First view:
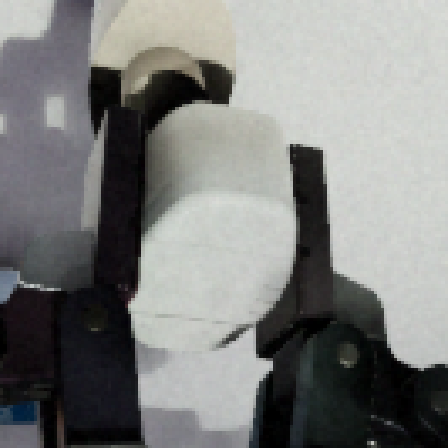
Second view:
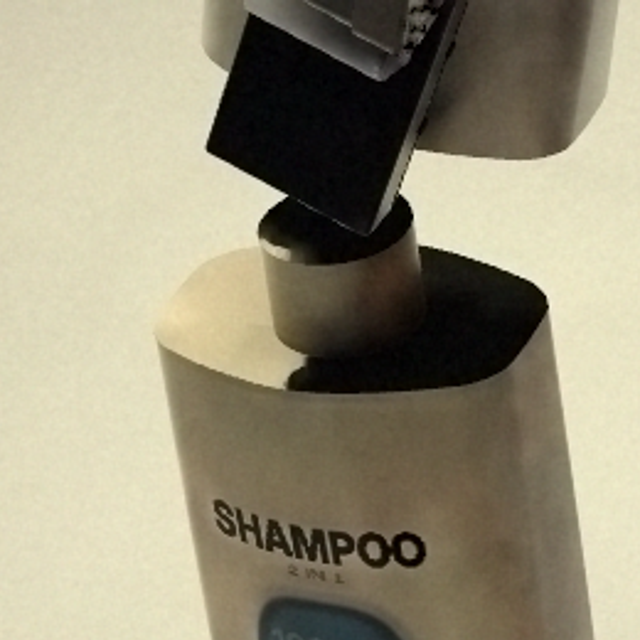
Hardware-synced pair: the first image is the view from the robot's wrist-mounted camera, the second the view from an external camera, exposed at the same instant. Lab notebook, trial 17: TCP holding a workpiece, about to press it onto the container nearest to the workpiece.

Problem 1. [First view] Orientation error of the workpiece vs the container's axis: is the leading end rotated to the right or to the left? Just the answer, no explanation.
Right
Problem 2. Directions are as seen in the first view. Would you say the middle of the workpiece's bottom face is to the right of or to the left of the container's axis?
Right
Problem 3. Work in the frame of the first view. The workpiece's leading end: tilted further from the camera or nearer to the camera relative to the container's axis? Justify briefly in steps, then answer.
If it were straight, the workpiece would be seen about 34° from end-on
It's seen about 46° from end-on
Its rear end leans 46 - 34 = 12° further from the camera, so its leading end points nearer to the camera
=> Nearer
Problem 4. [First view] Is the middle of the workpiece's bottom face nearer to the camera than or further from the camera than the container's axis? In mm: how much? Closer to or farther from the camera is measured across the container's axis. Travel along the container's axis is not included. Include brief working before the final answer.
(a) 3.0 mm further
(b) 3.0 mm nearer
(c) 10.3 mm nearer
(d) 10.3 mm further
The first view: leading end at (200, 192), container at (166, 109)
The second view: leading end at (403, 62), container at (334, 222)
Let g be the gap along the axis, d the offset away from the first view's camera, and s the offset to the right in the first view
s ≈ 3.8 mm
In the first view it looks 17.2 mm out along the axis: 0.46 g + 0.89 d - 0.02 s = 17.2
In the second view it looks 16.5 mm out along the axis: 0.85 g - 0.05 d + 0.52 s = 16.5
Solving: g = 17.7 mm, d = 10.3 mm
=> d
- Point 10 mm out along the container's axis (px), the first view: (169, 132)
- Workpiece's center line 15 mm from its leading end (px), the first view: (203, 251)
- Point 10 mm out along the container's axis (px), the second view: (322, 147)
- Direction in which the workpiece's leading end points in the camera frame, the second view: [-0.09, 0.75, 0.66]
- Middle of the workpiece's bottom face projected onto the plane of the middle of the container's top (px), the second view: (424, 195)
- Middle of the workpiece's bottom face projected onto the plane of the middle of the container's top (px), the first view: (191, 148)
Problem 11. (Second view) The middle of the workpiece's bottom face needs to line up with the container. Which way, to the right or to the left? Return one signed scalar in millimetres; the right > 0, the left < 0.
-10.6
